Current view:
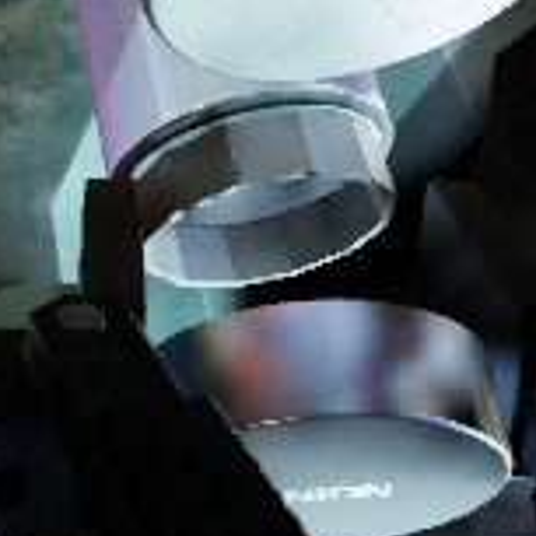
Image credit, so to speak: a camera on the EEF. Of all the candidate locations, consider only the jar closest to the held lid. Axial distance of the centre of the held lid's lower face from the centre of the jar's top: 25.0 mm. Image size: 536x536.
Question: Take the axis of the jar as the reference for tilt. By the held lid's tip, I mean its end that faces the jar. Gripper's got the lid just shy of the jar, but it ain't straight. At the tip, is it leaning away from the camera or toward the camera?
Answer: Away
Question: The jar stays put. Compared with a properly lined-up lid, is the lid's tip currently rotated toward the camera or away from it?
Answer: The tip is rotated 8° away from the camera.
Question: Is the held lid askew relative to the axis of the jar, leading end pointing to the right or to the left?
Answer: right
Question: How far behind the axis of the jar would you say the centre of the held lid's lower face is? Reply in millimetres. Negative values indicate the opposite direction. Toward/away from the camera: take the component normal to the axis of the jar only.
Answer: -14.3
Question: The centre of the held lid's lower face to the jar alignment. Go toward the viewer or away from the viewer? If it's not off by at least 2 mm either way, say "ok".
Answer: away
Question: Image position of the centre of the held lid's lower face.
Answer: [305, 382]
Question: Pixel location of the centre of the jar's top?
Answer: [269, 234]
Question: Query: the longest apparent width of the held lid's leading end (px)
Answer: 362 px
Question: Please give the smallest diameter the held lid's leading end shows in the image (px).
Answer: 148 px
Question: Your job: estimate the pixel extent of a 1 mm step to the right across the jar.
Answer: 7.0
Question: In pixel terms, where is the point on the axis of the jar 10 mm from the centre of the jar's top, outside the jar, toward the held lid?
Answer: [286, 301]
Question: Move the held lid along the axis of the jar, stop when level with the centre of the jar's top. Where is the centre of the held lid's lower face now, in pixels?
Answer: [257, 194]
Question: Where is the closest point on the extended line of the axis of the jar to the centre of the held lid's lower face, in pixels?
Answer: [315, 411]
